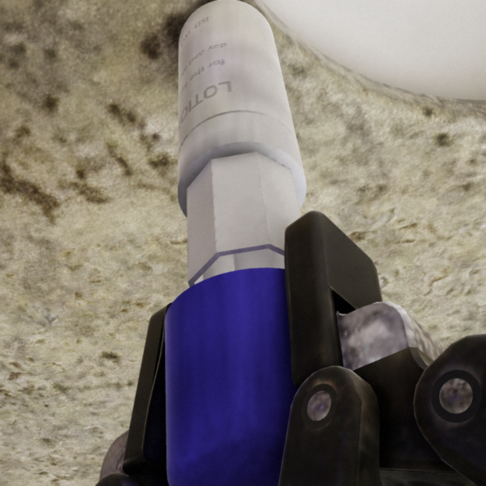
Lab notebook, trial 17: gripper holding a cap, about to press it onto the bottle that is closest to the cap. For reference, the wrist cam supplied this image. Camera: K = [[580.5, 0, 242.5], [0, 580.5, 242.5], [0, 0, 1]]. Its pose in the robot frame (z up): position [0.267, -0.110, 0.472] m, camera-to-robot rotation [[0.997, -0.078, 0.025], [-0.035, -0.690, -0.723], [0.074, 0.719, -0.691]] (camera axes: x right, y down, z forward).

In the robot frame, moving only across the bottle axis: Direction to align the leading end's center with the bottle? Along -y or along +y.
-y

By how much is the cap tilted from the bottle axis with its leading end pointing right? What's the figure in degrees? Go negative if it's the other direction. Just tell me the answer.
0

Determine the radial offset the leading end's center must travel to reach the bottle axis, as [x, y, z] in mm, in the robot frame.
[1.0, -8.9, 0.0]

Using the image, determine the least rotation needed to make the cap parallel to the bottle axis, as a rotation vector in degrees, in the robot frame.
[-5, 0, 0]

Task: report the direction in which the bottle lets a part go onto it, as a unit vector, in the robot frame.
[0.00, 0.00, -1.00]

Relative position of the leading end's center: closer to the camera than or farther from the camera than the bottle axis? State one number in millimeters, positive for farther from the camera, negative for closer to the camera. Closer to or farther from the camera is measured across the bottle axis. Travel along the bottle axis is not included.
-9.0

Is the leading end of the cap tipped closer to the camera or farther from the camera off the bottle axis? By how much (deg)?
5 degrees closer

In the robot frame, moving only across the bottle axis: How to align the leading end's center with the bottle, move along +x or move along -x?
+x
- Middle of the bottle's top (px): (252, 288)
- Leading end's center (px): (253, 320)
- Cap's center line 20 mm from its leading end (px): (263, 414)
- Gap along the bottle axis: 15.6 mm
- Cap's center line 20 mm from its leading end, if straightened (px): (263, 410)
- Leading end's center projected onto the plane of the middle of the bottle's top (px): (247, 263)
